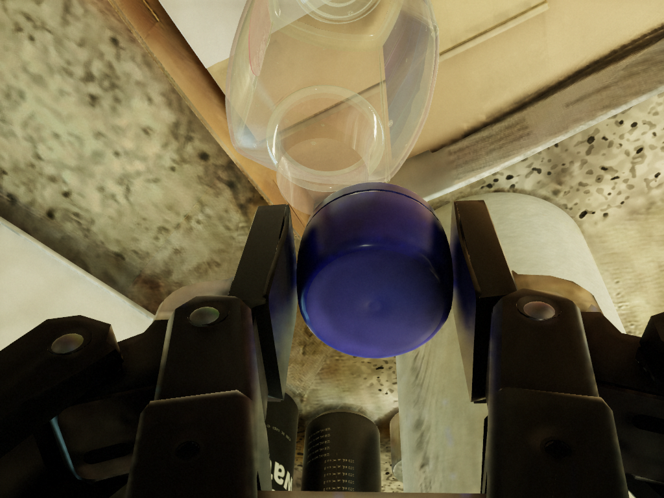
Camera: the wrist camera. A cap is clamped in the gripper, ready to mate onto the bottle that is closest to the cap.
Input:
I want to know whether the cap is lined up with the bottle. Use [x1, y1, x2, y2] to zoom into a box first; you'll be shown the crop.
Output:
[200, 60, 490, 350]
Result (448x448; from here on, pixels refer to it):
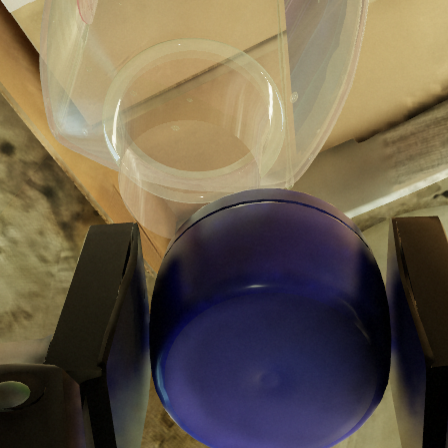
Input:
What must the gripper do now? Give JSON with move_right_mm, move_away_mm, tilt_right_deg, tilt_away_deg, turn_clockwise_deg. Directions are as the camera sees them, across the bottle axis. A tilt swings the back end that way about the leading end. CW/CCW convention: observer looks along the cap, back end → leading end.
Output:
{"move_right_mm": -12.0, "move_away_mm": 1.0, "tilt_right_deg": 1, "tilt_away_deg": 5, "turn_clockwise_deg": 0}
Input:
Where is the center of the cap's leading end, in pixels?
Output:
(267, 280)
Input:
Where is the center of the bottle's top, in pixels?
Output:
(189, 184)
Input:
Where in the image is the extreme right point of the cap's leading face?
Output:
(375, 283)
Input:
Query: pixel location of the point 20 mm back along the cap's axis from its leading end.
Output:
(270, 371)
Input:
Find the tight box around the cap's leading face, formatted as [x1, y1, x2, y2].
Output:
[160, 184, 376, 365]
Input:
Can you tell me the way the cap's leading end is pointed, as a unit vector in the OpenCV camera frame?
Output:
[0.04, -0.56, 0.83]
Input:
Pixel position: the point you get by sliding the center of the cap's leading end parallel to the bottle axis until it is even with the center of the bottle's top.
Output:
(264, 180)
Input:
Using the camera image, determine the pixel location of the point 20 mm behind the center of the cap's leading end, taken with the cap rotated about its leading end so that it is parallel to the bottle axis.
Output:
(270, 382)
